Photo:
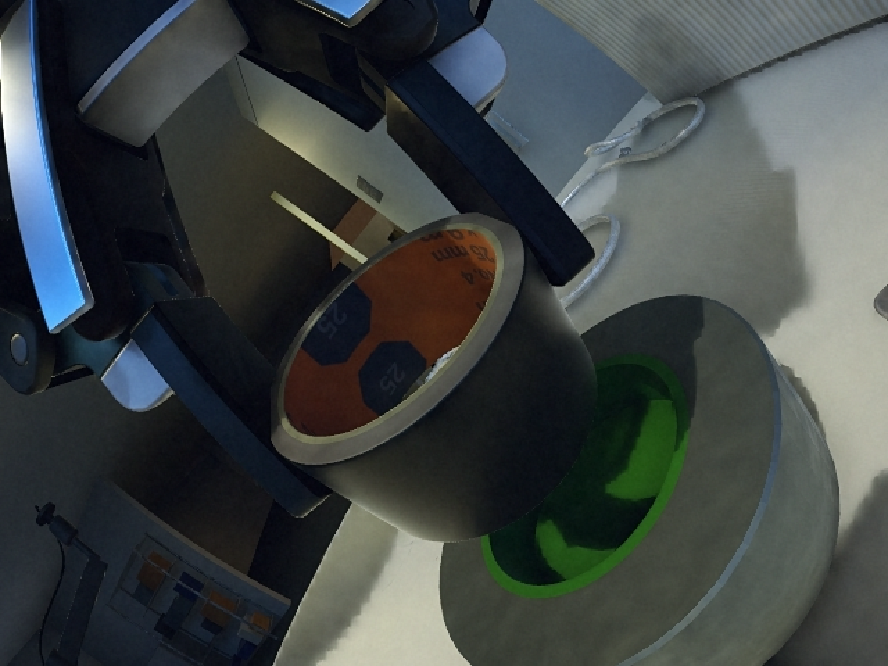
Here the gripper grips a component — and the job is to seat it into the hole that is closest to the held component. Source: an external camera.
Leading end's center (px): [470, 415]
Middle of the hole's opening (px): [570, 466]
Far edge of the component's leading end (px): [415, 367]
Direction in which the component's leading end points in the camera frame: [0.55, 0.64, 0.54]
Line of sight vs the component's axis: 47 degrees
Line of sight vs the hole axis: 55 degrees
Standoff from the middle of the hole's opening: 25.8 mm
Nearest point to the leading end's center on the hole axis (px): [473, 399]
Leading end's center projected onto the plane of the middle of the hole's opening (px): [570, 482]
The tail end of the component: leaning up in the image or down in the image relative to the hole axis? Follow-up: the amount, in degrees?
8 degrees up
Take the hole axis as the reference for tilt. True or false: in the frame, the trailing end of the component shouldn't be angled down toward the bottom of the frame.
False
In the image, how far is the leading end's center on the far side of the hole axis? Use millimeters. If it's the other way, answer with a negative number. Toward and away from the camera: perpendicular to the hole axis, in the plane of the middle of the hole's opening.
-3.2
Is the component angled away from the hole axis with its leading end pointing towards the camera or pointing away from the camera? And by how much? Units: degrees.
23 degrees away
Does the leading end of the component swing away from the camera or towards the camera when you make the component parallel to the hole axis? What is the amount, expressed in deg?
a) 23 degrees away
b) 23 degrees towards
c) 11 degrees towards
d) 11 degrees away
b
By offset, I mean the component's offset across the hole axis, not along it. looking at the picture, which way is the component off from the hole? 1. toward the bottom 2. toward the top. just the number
1
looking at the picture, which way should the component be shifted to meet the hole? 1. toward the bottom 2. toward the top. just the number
2
